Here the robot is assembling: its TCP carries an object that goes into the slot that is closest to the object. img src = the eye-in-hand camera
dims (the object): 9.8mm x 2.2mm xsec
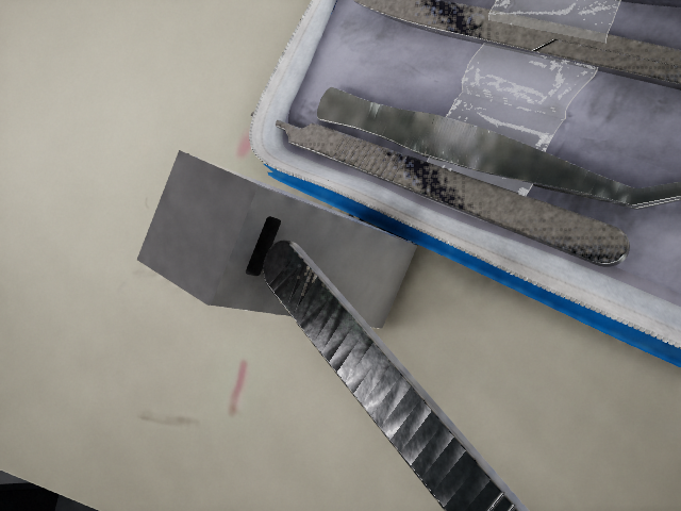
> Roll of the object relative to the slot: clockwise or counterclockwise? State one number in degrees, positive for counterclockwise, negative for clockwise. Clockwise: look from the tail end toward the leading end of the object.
+3
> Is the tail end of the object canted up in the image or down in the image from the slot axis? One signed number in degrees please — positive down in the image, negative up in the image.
+16
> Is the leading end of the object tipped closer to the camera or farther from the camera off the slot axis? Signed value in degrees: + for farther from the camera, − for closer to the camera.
+5
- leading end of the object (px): (271, 251)
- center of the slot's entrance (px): (263, 246)
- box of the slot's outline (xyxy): [244, 215, 282, 276]
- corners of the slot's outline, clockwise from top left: (267, 215), (282, 220), (259, 276), (244, 273)
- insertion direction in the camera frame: [-0.74, -0.35, 0.58]
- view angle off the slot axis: 48°
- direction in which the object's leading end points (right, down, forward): [-0.53, -0.56, 0.63]
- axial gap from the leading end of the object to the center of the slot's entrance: 2.2 mm
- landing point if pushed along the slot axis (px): (263, 247)
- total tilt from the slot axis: 17°
